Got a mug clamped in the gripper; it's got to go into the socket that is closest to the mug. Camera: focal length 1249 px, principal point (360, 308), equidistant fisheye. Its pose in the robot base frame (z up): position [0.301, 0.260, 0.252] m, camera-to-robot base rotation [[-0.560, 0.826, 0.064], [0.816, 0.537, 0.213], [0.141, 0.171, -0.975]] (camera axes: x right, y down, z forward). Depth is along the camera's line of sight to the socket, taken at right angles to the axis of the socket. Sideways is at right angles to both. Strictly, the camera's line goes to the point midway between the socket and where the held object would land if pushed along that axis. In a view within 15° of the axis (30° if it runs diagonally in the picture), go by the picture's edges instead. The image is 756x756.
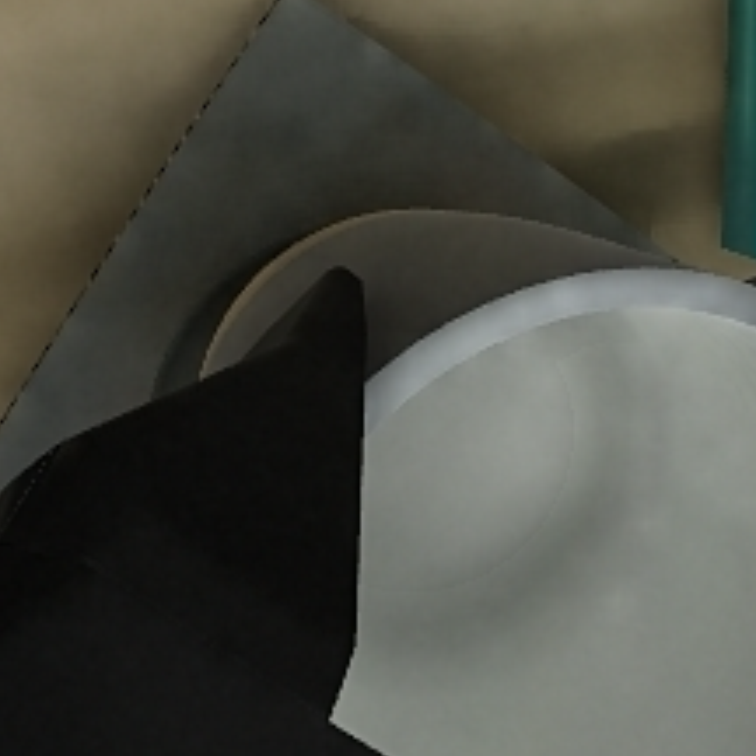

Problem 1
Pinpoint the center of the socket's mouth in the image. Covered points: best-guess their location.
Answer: (362, 439)

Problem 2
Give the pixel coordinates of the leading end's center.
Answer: (402, 418)

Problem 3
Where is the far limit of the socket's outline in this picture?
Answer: (464, 606)

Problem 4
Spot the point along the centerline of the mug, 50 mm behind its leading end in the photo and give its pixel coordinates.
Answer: (472, 507)

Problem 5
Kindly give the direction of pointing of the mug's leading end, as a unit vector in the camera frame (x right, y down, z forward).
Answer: [-0.16, -0.16, 0.97]

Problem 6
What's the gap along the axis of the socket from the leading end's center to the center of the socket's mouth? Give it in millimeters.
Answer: 6.3 mm

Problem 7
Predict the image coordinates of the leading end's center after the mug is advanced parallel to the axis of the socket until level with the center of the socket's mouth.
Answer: (396, 410)

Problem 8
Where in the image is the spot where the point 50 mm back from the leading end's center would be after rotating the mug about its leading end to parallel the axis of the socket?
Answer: (464, 511)

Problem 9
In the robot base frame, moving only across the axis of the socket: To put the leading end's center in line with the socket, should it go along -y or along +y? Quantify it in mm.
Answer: -y, 2.1 mm

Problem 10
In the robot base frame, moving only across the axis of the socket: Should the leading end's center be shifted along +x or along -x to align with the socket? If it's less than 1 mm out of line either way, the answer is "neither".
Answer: +x

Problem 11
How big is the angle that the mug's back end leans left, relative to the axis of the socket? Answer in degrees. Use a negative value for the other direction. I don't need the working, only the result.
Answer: -1

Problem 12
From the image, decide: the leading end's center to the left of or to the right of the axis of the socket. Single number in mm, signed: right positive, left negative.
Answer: 8.0

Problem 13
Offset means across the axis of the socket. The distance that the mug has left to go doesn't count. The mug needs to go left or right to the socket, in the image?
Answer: Left

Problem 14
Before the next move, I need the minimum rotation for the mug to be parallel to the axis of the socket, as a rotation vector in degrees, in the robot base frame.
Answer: [1, 1, 0]

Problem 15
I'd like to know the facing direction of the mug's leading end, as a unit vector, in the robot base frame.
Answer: [0.02, -0.01, -1.00]

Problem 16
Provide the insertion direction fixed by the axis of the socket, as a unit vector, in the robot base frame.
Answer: [0.00, 0.00, -1.00]
